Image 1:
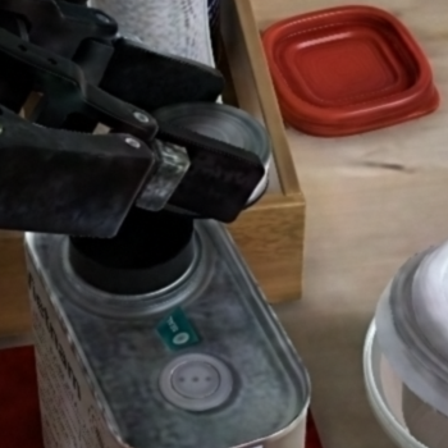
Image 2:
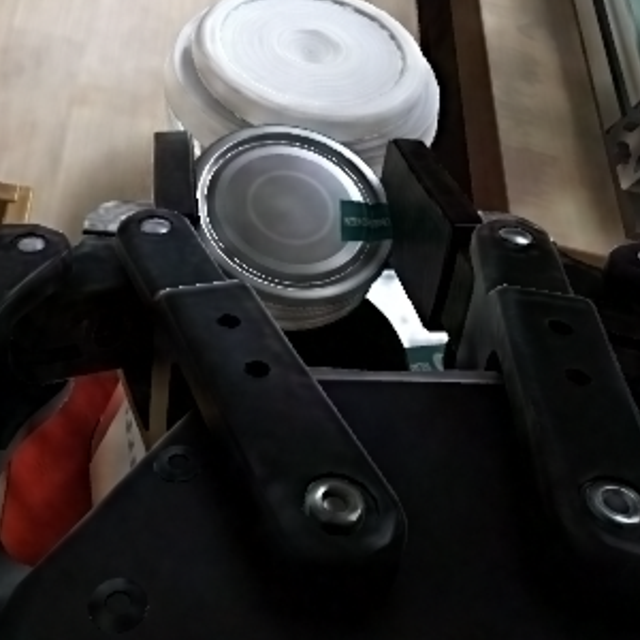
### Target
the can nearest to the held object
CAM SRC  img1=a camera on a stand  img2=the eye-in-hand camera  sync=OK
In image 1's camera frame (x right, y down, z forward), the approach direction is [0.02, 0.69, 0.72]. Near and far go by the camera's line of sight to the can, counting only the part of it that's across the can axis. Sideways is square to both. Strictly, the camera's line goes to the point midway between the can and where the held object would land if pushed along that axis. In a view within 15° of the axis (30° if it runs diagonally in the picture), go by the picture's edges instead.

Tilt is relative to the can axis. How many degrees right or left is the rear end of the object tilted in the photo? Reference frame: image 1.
2° right.

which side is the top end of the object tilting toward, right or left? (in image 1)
right

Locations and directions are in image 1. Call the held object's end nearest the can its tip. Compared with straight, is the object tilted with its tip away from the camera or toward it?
It's tilted with its tip toward the camera.

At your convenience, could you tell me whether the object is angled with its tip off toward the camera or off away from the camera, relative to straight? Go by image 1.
Toward

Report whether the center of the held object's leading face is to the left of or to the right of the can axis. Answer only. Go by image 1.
right

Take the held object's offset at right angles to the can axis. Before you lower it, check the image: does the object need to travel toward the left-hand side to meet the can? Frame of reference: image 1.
Yes

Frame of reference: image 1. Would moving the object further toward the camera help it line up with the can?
Yes

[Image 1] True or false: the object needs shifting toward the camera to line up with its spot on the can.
True
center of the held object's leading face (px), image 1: (198, 175)
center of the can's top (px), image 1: (130, 225)
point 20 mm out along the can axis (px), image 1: (128, 178)
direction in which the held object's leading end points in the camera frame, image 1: [-0.01, 0.77, 0.64]
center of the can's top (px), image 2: (323, 361)
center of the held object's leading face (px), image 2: (276, 239)
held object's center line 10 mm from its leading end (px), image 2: (287, 214)
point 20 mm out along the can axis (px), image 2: (363, 324)
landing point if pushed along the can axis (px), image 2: (267, 252)
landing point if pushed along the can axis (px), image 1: (198, 189)
